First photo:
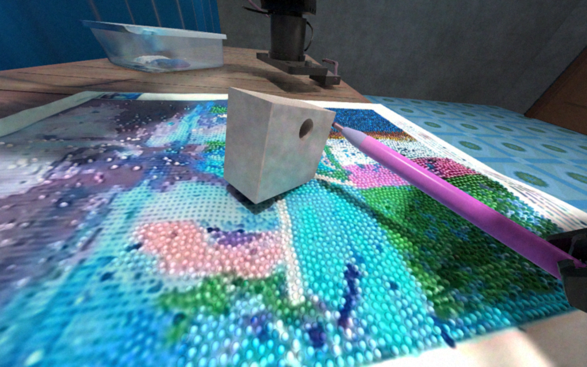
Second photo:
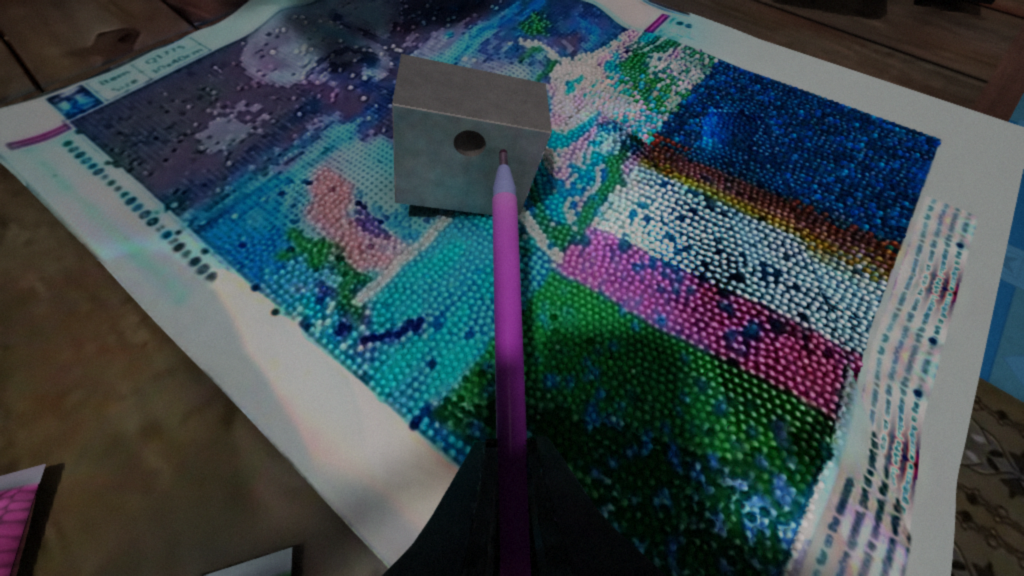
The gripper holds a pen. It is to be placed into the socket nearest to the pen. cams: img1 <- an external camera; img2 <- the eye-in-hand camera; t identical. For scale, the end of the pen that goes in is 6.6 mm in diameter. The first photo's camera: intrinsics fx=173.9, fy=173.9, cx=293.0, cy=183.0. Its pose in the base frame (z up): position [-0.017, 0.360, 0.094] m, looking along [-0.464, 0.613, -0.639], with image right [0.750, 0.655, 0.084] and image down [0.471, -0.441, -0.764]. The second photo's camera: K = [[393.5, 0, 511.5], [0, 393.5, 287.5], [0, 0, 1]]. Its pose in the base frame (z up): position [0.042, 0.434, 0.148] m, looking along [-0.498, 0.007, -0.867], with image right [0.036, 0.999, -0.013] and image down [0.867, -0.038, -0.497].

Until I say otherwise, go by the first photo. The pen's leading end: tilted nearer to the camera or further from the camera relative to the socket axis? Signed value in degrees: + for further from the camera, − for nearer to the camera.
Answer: -4

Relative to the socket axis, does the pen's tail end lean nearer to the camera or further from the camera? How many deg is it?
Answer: Further, 4°

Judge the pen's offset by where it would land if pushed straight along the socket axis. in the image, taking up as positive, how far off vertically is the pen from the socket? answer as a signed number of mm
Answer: +6.7 mm

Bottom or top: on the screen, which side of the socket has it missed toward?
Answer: top

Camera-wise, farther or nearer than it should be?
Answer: Farther

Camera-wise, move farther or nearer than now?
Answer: Nearer

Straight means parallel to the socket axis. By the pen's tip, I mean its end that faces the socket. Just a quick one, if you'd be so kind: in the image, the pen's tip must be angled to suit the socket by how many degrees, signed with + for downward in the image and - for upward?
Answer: +10°

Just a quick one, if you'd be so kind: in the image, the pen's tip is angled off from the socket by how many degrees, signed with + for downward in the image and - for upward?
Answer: -10°
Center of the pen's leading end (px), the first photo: (333, 123)
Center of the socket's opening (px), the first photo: (306, 130)
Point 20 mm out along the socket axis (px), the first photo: (345, 146)
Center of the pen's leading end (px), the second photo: (503, 151)
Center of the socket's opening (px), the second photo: (469, 143)
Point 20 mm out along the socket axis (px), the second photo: (468, 190)
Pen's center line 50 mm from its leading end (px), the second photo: (507, 310)
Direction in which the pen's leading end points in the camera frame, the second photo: [-0.03, -0.95, 0.33]
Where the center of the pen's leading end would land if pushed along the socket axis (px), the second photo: (502, 135)
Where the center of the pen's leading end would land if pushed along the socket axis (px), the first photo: (320, 119)

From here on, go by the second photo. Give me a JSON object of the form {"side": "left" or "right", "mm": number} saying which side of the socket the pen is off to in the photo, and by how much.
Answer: {"side": "right", "mm": 10.4}

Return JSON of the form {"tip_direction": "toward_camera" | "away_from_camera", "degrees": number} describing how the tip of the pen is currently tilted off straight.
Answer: {"tip_direction": "toward_camera", "degrees": 11}

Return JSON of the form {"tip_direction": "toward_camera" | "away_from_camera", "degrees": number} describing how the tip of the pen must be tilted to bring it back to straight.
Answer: {"tip_direction": "away_from_camera", "degrees": 11}
